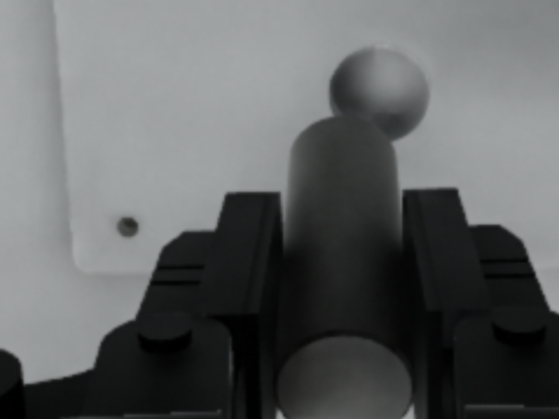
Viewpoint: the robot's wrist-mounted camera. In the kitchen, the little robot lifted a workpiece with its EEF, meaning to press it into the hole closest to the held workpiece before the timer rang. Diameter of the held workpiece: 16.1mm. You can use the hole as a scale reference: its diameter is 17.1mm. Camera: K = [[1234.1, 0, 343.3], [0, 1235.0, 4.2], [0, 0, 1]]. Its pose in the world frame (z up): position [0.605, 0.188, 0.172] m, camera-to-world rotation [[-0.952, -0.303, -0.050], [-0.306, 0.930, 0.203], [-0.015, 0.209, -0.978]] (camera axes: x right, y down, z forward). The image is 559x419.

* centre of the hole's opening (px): [379, 94]
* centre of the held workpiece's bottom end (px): [342, 161]
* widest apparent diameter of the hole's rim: 100 px
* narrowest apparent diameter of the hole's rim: 96 px
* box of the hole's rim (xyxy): [329, 45, 429, 142]
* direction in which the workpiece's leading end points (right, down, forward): [0.00, -0.40, 0.92]
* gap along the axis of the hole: 29 mm
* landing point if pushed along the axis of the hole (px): [345, 105]
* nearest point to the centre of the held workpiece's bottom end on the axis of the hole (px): [382, 149]
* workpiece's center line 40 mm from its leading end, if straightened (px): [337, 275]
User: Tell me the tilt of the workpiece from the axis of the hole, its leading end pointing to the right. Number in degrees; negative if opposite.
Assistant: -1
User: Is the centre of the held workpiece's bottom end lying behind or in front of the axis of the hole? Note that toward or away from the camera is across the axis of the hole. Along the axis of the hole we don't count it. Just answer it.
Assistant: behind
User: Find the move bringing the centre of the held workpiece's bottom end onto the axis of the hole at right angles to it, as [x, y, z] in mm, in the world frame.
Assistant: [-5.0, -3.7, 0.0]
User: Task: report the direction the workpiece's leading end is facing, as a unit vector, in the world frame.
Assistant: [0.08, -0.18, -0.98]
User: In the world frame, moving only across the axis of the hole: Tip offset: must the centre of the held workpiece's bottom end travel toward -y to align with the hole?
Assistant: yes
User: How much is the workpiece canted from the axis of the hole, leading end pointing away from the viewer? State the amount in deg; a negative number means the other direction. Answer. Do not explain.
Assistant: -12
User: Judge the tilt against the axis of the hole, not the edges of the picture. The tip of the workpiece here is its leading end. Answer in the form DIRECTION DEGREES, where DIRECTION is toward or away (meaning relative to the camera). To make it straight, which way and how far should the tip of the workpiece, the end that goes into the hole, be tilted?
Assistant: away 12
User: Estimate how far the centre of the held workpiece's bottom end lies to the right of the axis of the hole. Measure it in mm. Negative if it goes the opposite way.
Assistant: -6
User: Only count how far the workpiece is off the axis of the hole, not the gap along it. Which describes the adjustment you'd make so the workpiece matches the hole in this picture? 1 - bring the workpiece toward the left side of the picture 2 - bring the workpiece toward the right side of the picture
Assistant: 2
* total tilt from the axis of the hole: 12°
